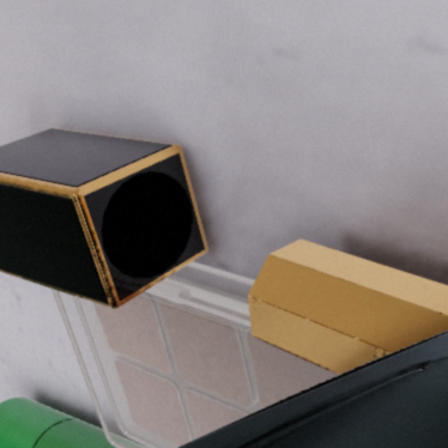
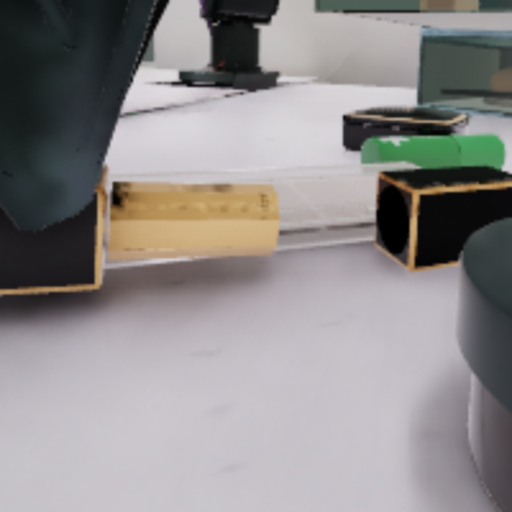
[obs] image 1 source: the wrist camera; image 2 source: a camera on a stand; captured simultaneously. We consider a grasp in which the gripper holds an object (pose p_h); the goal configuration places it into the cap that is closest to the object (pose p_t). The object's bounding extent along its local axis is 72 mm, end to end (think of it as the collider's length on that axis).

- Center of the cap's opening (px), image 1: [150, 225]
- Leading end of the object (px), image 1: [289, 293]
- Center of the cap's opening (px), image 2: [392, 219]
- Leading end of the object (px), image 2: [271, 219]
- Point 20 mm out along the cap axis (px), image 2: [321, 227]
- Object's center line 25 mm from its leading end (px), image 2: [162, 220]
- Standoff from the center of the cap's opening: 31.1 mm
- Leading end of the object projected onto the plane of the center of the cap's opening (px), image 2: [382, 209]
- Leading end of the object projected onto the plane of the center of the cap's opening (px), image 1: [153, 258]
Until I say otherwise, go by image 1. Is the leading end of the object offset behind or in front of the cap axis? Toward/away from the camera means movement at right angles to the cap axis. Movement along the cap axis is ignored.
Behind
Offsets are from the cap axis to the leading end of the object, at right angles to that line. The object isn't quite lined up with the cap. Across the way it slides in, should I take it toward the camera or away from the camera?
toward
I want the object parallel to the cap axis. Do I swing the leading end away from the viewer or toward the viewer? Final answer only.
Toward
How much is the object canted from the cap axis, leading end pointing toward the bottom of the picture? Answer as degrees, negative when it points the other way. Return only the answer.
-5
